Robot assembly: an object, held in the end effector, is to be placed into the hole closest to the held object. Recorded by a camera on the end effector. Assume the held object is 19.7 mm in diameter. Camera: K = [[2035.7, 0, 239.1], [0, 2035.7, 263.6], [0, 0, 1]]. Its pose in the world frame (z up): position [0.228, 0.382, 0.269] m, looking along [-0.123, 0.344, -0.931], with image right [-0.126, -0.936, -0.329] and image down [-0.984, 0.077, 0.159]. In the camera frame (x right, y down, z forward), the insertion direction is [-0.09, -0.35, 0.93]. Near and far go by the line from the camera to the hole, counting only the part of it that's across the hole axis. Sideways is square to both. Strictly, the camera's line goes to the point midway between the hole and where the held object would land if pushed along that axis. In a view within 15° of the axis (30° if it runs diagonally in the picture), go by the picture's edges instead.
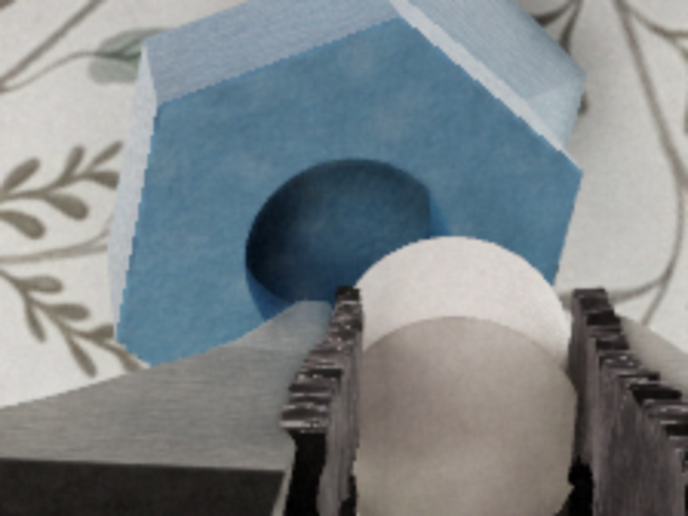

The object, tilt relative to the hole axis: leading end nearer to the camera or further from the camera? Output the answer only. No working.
Further
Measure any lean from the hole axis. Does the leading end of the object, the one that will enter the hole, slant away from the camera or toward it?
away
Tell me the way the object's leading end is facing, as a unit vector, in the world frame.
[0.16, 0.22, -0.96]
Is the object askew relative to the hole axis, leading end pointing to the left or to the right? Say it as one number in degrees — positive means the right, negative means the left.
+8
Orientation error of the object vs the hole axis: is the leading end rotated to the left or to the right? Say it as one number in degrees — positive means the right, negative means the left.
+8
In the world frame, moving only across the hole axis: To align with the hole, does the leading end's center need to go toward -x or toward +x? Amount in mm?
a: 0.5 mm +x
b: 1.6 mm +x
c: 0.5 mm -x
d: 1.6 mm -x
d
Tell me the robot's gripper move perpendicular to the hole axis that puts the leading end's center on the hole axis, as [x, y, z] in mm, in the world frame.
[-1.6, 4.6, 1.6]
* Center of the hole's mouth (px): x=349, y=258
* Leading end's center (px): x=452, y=348
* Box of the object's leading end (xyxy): [335, 236, 569, 456]
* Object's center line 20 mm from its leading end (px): x=454, y=437
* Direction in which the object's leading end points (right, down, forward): [0.09, -0.30, 0.95]
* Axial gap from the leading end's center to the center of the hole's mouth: 28.3 mm
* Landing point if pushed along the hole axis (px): x=396, y=236
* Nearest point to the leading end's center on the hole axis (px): x=397, y=373
